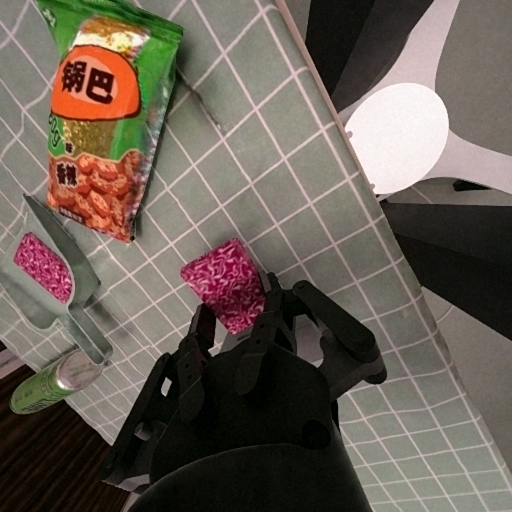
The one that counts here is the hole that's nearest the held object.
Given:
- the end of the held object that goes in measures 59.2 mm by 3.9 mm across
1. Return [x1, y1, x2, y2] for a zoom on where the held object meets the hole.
[170, 200, 310, 340]
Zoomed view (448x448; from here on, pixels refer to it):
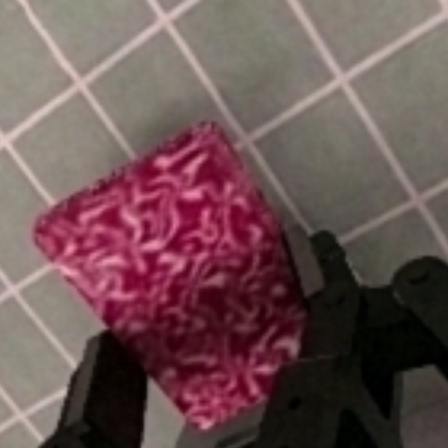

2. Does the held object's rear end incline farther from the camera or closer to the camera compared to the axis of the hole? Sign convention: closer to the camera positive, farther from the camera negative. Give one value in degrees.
12.1

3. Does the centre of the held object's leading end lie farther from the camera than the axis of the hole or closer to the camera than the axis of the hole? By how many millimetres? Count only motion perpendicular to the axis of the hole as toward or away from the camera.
Farther, 6 mm

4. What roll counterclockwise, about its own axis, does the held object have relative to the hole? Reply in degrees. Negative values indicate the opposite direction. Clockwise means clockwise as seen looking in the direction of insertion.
11.7

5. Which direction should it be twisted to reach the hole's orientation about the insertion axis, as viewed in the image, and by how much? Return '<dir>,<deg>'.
clockwise,11.7
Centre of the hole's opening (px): (291, 414)
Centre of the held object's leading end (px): (275, 389)
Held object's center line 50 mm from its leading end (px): (193, 277)
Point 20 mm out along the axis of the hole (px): (257, 366)
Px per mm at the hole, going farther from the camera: 1.6
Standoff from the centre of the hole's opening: 7 mm
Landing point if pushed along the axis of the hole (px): (286, 406)
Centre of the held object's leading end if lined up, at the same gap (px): (279, 397)
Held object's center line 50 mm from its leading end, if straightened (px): (189, 266)
